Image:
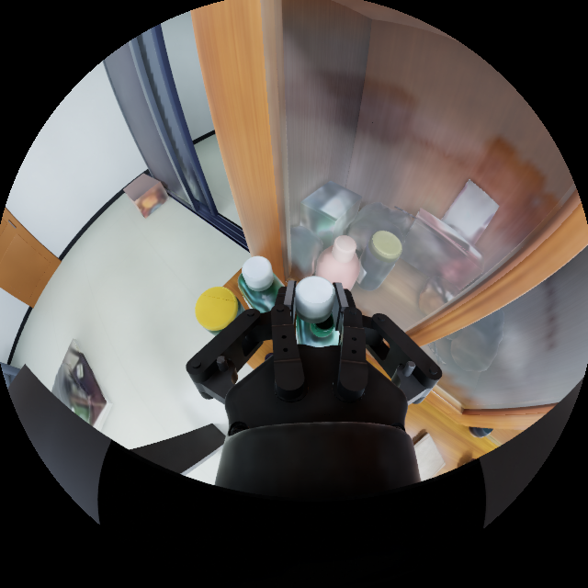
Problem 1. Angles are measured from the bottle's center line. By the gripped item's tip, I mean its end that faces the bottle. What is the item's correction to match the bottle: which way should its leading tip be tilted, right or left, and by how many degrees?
Left, 3.5 degrees
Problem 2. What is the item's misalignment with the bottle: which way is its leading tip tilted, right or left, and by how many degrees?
Right, 3.5 degrees
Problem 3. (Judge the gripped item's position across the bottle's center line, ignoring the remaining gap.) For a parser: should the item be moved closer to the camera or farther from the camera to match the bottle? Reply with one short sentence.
It should be moved closer to the camera.
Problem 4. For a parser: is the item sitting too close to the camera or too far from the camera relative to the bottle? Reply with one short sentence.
It is too far from the camera.
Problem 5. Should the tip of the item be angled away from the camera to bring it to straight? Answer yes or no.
yes
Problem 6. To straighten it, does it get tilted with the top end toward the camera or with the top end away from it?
Top toward
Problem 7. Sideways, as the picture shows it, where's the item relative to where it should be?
Too far left
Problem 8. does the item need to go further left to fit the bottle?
no
